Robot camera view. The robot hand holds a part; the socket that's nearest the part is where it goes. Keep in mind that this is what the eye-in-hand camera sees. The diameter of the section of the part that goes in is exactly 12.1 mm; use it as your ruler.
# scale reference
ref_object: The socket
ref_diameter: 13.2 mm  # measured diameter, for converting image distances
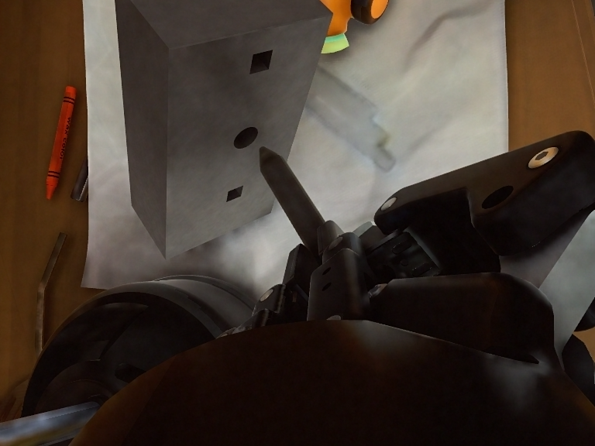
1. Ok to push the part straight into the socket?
No. Tilt the part's back end 5.2° to the right and 13.4° away from the viewer, pivoting on its leading end. Move the part 2.7 mm to the left and 2.0 mm toward the viewer. Then guide it straight in.
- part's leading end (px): [261, 148]
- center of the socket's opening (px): [245, 138]
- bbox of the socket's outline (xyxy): [233, 126, 257, 148]
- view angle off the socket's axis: 57.3°
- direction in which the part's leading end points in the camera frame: [-0.43, -0.71, 0.56]
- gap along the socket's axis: 8.5 mm
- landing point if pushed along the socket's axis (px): [251, 136]
